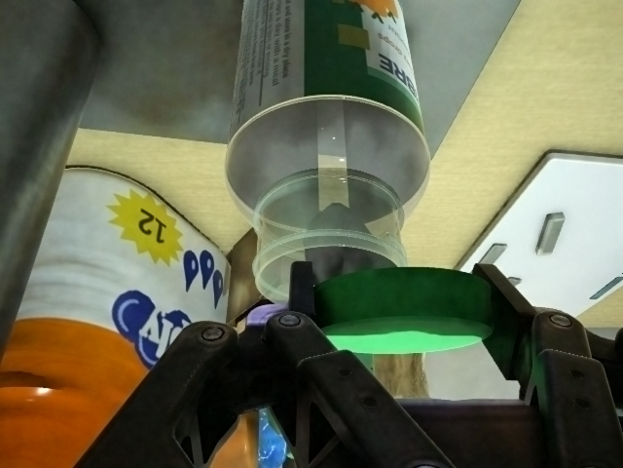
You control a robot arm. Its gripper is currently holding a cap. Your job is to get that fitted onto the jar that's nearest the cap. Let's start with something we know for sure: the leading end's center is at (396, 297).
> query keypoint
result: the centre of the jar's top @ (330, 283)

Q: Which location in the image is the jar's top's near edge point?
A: (322, 244)
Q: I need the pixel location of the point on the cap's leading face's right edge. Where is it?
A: (488, 294)
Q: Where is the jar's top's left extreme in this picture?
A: (256, 288)
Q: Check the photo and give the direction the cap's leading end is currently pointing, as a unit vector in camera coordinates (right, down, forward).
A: [0.00, -0.92, 0.40]
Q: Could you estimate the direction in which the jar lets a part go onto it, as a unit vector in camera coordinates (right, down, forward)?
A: [-0.01, -0.84, 0.54]
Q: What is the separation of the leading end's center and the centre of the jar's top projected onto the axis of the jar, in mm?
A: 7
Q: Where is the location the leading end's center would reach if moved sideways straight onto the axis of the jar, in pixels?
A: (330, 301)
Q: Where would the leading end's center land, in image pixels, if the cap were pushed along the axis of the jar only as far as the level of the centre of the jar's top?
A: (394, 279)
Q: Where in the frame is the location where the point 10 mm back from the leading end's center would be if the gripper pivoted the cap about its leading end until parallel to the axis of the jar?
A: (399, 325)
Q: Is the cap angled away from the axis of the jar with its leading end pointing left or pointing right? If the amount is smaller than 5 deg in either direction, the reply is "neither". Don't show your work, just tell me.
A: neither
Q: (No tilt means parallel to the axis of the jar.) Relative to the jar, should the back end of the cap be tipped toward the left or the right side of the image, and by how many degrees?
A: Toward the right side, 2 degrees
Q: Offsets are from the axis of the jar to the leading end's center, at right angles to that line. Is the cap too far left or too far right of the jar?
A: right
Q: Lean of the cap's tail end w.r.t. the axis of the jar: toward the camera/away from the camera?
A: Away
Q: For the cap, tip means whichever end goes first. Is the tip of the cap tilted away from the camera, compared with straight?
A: No
